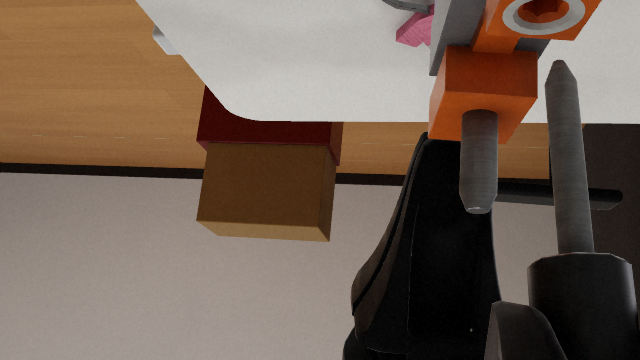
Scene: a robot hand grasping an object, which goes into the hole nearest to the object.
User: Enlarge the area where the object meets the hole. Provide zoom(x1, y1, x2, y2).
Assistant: zoom(330, 0, 640, 310)
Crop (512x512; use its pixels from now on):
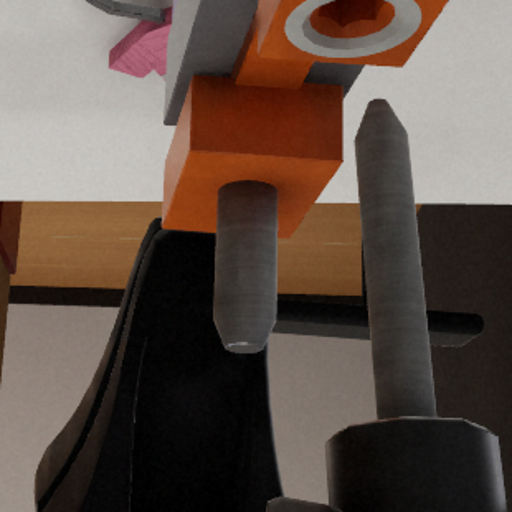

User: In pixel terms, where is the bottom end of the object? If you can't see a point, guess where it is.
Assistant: (377, 101)

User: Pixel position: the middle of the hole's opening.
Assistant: (351, 24)

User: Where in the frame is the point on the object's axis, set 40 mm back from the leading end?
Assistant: (408, 431)

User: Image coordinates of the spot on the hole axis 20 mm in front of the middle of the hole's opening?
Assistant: (353, 182)

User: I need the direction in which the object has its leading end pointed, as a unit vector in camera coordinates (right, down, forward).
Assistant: [0.04, -0.95, 0.32]

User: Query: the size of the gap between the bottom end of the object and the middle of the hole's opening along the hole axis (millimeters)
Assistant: 6.3 mm

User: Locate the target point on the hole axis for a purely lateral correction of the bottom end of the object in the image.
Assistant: (352, 72)

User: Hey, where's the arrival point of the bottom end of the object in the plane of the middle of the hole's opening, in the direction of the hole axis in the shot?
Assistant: (376, 54)

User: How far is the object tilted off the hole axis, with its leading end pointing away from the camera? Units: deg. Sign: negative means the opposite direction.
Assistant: 0

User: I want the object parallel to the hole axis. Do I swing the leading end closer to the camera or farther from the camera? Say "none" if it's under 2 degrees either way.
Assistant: none

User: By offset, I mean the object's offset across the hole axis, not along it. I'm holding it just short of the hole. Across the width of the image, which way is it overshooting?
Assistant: To the right.

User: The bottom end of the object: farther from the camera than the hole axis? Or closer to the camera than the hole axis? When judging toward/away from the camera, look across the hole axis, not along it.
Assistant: farther

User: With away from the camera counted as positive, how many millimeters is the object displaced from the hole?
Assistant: 7.3 mm

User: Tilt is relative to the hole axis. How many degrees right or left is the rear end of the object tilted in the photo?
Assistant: 4° right.

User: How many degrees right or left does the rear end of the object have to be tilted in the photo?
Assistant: 4° left.
